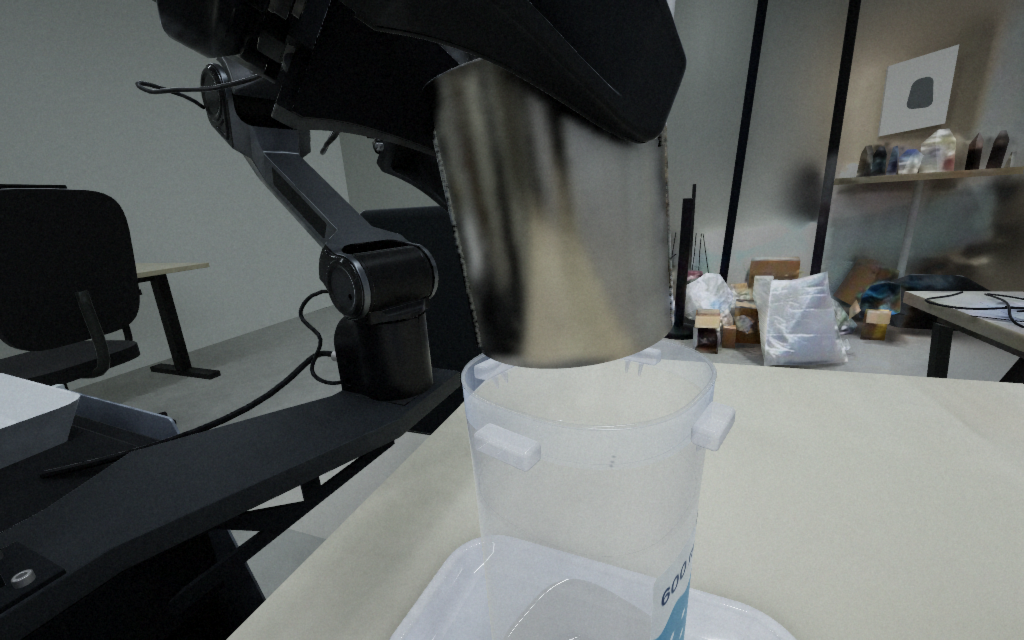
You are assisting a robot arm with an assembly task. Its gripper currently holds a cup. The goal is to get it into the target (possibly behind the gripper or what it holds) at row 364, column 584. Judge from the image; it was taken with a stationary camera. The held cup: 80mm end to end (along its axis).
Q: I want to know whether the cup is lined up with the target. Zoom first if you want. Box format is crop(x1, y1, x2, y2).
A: crop(310, 0, 890, 580)
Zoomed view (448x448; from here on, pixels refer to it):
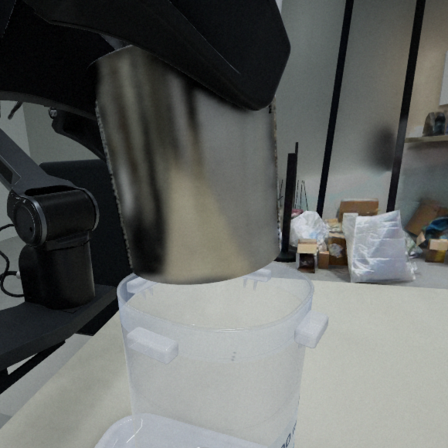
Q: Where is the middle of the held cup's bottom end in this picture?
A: (201, 249)
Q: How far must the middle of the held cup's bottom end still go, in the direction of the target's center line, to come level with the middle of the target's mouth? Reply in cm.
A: 1.1 cm
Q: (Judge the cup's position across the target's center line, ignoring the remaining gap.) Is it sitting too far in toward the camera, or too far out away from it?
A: Too far out away from it
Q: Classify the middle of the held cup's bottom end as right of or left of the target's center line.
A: Left
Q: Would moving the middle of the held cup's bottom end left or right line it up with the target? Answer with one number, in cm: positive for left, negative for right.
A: -0.4
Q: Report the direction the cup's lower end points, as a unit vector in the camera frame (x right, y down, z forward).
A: [0.17, 0.93, 0.34]
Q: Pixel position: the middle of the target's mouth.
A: (212, 281)
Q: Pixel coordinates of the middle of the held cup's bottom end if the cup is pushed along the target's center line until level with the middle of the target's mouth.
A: (201, 271)
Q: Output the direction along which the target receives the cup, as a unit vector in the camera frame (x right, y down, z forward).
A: [0.05, 0.96, 0.27]
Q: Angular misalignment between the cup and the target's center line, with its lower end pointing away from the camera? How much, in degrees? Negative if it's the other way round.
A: 6
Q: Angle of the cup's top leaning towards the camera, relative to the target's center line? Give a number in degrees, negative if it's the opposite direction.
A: 6
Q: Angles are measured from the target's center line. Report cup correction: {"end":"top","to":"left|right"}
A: {"end":"top","to":"right"}
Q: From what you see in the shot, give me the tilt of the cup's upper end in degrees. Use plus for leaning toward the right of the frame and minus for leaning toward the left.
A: -6°
